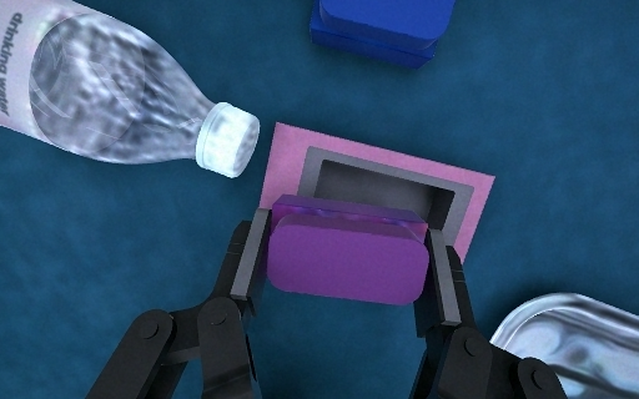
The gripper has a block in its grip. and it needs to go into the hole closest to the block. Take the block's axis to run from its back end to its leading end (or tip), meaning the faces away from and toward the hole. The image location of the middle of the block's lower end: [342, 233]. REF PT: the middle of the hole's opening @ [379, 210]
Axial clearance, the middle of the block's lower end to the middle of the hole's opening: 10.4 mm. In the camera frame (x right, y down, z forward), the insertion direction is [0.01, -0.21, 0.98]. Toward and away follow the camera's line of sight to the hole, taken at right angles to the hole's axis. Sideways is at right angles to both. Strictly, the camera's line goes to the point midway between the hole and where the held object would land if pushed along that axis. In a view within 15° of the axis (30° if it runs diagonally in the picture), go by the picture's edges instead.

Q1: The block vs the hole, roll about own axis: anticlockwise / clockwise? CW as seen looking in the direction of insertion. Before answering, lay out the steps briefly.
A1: Across its leading end, its midline runs from [278, 224] to [407, 241]
Matched to the hole, that would run from [279, 217] to [405, 248]
So it's rolled about 6° anticlockwise
Final answer: Anticlockwise
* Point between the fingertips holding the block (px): [345, 233]
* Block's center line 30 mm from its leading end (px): [347, 259]
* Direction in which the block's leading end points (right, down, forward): [0.02, -0.21, 0.98]
